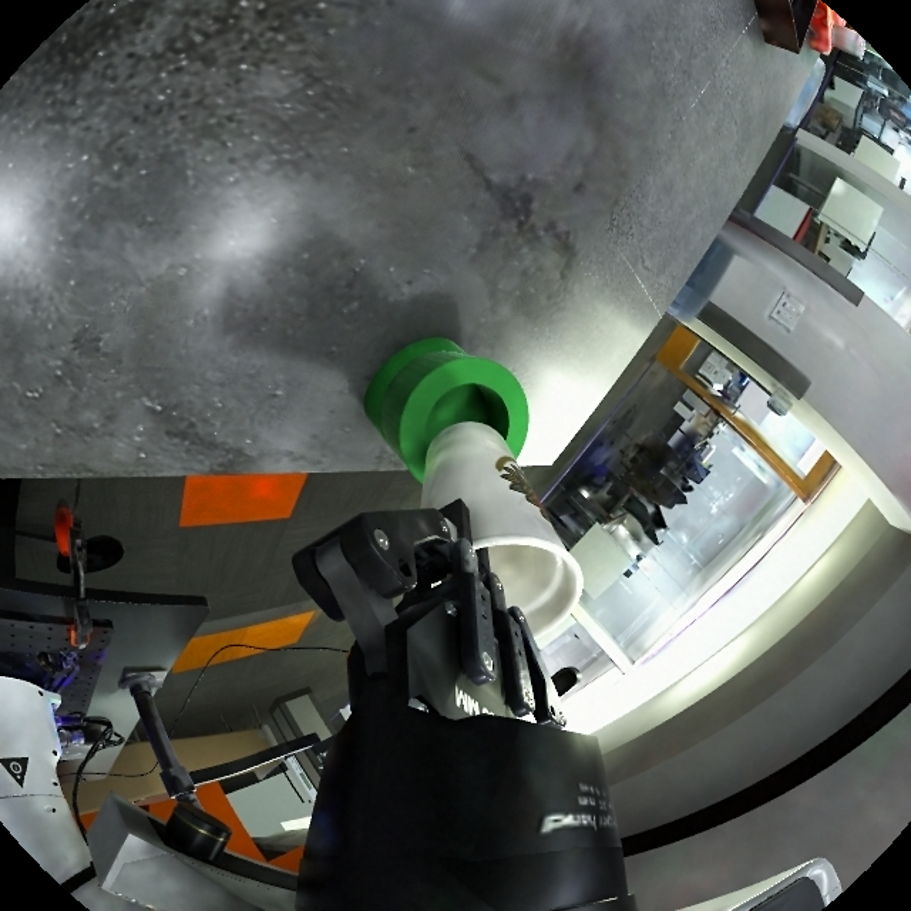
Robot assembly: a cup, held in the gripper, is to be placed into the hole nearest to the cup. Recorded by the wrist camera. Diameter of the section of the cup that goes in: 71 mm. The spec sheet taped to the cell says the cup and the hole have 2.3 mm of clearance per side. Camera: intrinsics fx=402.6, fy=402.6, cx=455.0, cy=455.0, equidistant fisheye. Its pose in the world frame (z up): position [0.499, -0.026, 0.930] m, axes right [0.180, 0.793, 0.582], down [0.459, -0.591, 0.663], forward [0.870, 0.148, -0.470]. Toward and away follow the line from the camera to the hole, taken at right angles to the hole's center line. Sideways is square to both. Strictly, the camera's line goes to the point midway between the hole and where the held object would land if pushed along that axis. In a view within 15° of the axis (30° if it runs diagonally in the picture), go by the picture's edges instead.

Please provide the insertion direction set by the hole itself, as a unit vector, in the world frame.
[0.53, 0.00, -0.85]
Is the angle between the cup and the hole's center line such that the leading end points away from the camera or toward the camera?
Away
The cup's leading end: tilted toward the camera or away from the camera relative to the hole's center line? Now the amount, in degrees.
Away, 9°
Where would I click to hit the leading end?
(467, 457)
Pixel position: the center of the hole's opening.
(469, 429)
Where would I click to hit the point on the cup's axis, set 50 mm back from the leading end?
(474, 494)
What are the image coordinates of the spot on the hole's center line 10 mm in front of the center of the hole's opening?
(474, 432)
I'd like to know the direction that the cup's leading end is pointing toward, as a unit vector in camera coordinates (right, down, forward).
[-0.08, -0.50, 0.86]
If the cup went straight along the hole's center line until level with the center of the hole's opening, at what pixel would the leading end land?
(461, 453)
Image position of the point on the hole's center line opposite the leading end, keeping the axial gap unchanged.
(475, 433)
